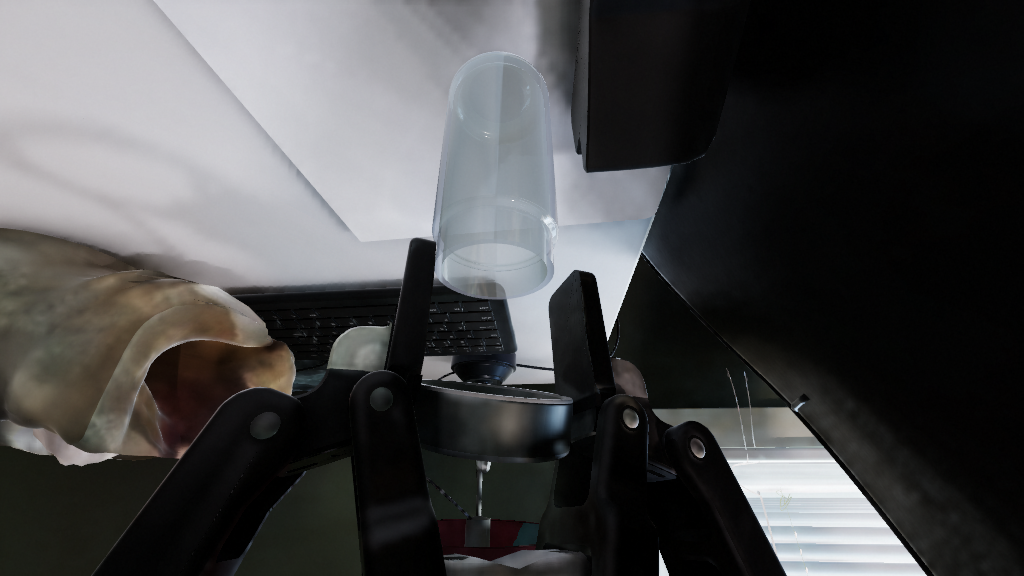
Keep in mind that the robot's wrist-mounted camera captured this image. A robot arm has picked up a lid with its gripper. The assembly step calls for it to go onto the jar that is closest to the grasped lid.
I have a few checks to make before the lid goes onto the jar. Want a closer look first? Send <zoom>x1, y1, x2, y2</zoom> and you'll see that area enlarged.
<zoom>330, 200, 650, 520</zoom>
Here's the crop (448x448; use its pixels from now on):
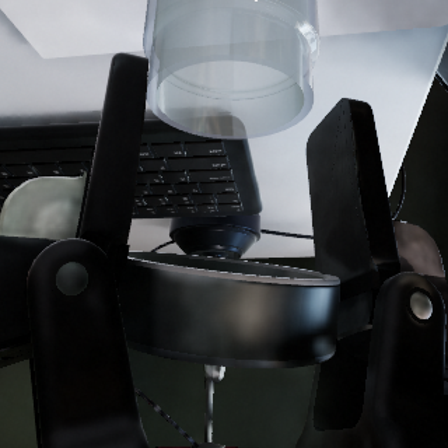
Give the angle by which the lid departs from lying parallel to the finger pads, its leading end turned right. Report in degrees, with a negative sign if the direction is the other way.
0
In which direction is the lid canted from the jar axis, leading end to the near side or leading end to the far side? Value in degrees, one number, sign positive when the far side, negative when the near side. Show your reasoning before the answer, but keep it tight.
If it were straight, the lid would be seen about 77° from end-on
It's seen about 93° from end-on
Its tail end leans 93 - 77 = 16° to the far side, so its leading end points to the near side
Final answer: -16
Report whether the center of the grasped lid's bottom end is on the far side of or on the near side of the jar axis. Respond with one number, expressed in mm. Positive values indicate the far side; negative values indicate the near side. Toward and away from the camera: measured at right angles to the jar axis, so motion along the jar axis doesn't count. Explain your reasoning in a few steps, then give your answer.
Leading end at [226, 264], jar at [230, 103]
Gap along the axis ≈ 36.9 mm
Pushed straight on, it lands at [230, 101]
Its miss has a component of 1.5 px to the near side
Scale that way ≈ 2.2 px/mm
Offset = 1.5 / 2.2 = 0.7 mm
Final answer: -0.7
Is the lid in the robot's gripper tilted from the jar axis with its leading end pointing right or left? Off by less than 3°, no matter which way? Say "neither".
right
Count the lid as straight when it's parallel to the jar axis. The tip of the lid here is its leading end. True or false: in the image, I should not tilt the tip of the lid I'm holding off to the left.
False
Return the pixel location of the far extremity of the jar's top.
[229, 140]
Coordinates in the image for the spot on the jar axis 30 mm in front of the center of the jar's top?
[227, 230]
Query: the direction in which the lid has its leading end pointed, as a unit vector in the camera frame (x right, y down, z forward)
[0.11, -0.97, 0.21]
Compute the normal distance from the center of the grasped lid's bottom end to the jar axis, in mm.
0.7 mm
